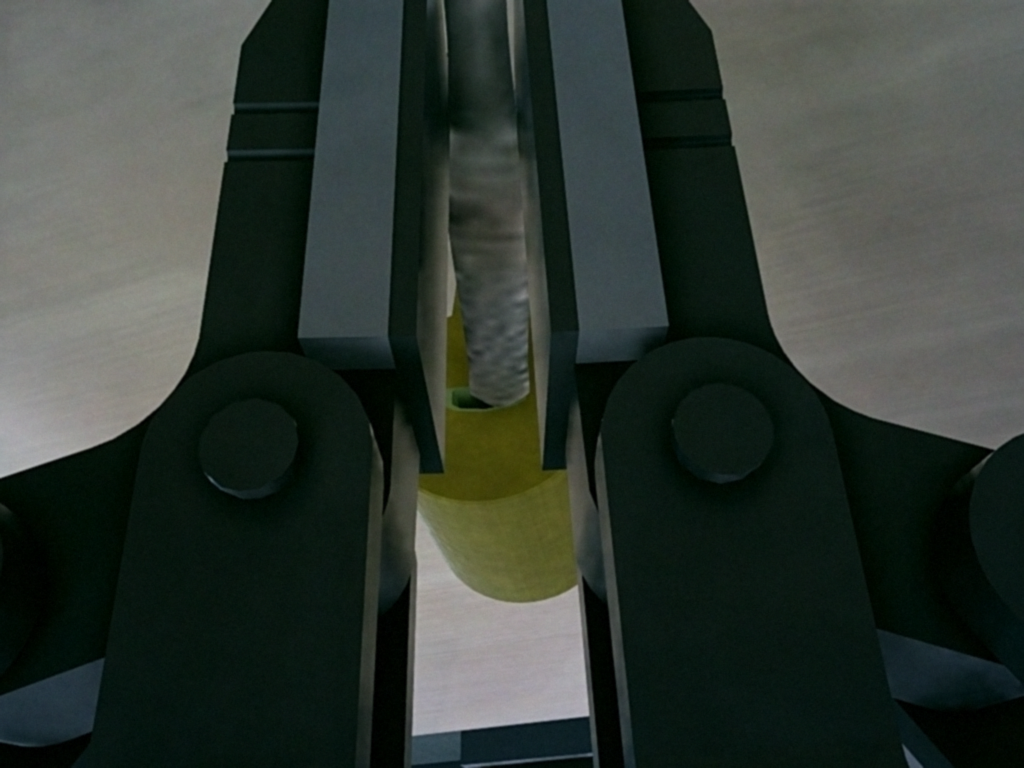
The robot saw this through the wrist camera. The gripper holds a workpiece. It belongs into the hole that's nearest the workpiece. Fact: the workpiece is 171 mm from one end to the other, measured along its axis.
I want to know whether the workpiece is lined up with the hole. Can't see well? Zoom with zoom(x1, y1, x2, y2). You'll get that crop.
zoom(360, 250, 600, 490)
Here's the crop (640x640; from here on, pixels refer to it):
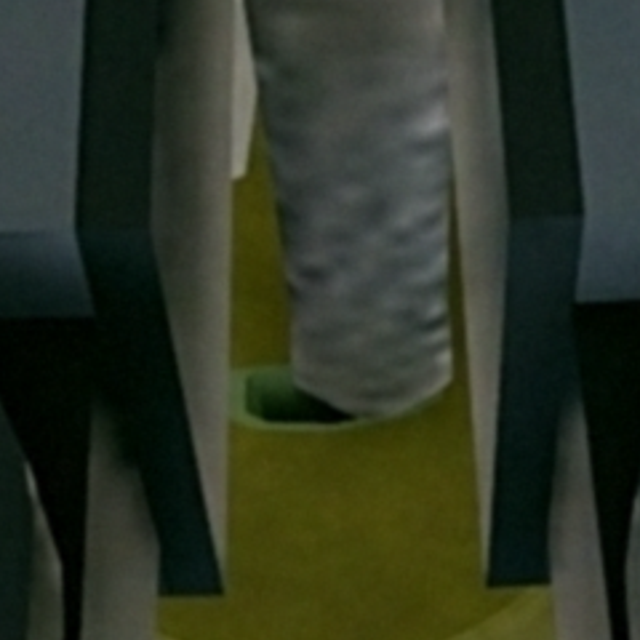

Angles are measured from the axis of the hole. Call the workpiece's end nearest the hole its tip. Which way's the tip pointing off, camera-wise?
Away from the camera.

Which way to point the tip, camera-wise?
Toward the camera.
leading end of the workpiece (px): (374, 405)

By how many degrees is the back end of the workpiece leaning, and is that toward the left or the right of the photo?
5°, toward the right.

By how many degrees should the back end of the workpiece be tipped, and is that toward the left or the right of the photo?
5°, toward the left.
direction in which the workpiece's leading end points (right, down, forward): [0.01, 0.36, 0.93]

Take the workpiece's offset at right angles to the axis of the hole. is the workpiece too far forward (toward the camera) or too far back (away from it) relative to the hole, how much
too far forward, 3 mm

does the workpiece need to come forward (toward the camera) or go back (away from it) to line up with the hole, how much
back, 3 mm
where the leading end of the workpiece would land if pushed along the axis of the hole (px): (380, 423)

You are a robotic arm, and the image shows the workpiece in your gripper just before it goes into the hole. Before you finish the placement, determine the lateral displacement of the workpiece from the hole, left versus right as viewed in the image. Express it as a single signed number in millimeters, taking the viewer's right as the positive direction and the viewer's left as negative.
+2 mm
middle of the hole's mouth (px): (333, 395)
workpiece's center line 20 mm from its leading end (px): (367, 282)
